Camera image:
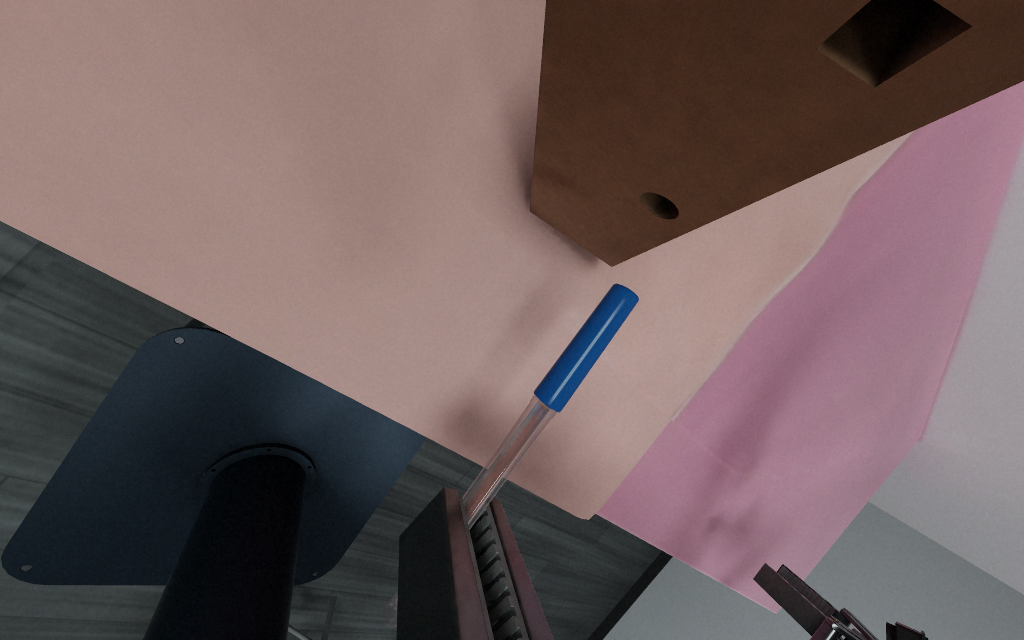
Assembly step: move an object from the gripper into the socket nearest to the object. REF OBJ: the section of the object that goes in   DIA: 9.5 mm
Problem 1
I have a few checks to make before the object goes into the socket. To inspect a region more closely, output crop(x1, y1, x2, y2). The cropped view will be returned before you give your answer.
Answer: crop(550, 170, 810, 430)
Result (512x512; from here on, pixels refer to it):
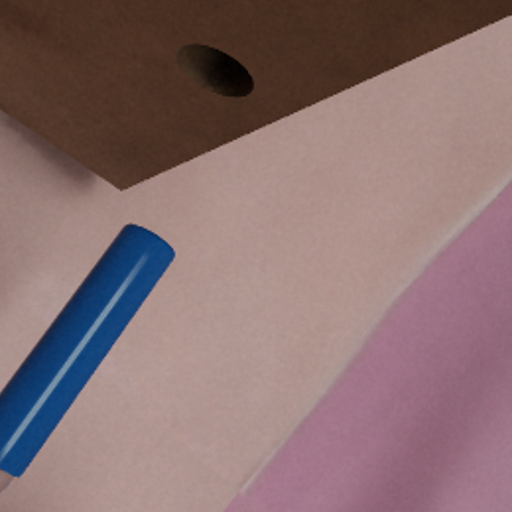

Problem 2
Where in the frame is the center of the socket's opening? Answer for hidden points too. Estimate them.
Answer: [213, 71]

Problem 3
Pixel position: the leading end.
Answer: [152, 237]

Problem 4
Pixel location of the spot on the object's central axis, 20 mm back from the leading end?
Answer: [73, 345]

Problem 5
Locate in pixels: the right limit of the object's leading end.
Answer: [177, 254]

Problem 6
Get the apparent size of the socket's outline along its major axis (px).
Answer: 85

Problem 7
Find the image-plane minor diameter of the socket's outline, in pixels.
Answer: 41

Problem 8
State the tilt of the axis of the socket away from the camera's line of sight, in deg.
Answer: 64

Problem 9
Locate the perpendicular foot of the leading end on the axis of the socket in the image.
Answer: [121, 205]

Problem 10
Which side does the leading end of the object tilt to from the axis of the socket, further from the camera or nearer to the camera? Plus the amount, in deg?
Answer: 1 degree further

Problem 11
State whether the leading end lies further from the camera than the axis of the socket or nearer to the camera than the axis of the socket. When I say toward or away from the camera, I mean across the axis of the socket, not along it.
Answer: Further

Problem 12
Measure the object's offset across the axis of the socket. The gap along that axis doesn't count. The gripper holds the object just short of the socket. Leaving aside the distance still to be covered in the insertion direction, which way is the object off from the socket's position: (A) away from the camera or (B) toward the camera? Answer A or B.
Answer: A
